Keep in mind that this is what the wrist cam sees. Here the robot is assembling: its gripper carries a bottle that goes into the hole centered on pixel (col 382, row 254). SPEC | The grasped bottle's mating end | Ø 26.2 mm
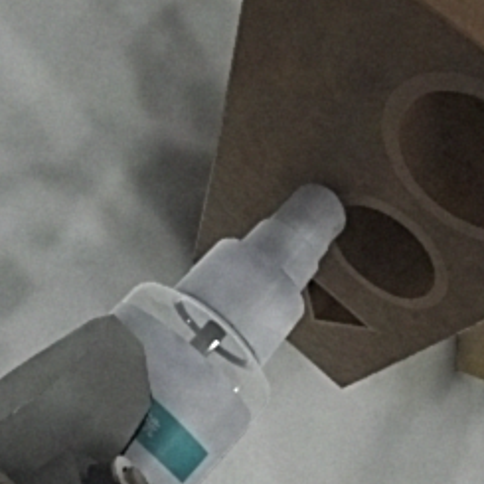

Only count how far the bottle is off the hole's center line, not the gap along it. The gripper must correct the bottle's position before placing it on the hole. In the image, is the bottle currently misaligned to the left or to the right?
To the left
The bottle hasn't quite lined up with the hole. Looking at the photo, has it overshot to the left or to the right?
It has overshot to the left.
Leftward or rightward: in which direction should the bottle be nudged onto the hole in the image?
Rightward
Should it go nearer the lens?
No
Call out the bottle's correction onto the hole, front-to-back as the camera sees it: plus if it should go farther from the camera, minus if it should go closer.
+4.0 mm
